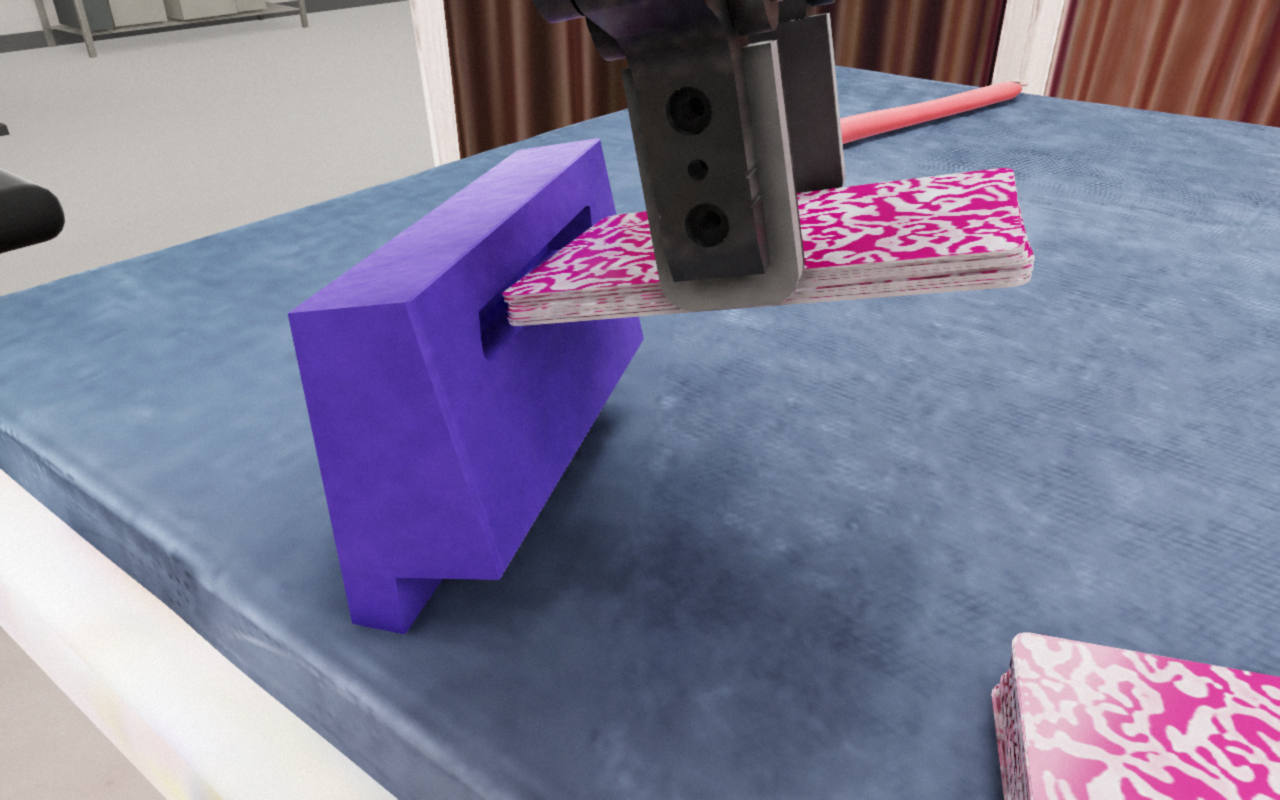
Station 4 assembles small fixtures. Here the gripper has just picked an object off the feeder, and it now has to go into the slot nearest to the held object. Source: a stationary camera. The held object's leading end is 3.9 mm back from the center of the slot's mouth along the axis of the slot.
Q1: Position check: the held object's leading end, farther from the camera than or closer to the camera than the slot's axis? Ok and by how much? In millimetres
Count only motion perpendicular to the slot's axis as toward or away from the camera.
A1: 2 mm closer

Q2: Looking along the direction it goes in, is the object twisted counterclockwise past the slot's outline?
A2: No.

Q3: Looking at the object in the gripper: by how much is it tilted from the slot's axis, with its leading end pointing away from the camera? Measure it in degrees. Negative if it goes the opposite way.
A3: 1

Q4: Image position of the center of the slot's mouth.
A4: (544, 273)

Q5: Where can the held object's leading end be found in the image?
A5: (556, 264)

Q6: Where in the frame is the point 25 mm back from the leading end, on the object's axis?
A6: (671, 252)

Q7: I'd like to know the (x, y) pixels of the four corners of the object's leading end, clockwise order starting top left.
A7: (495, 297), (598, 217), (602, 239), (501, 324)

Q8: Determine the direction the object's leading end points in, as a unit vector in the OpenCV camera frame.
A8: [-0.94, 0.05, 0.34]

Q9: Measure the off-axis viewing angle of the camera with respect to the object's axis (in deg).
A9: 66

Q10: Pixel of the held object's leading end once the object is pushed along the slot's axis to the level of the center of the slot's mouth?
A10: (538, 266)

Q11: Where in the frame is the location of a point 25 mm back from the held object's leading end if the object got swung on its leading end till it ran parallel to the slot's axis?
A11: (672, 252)
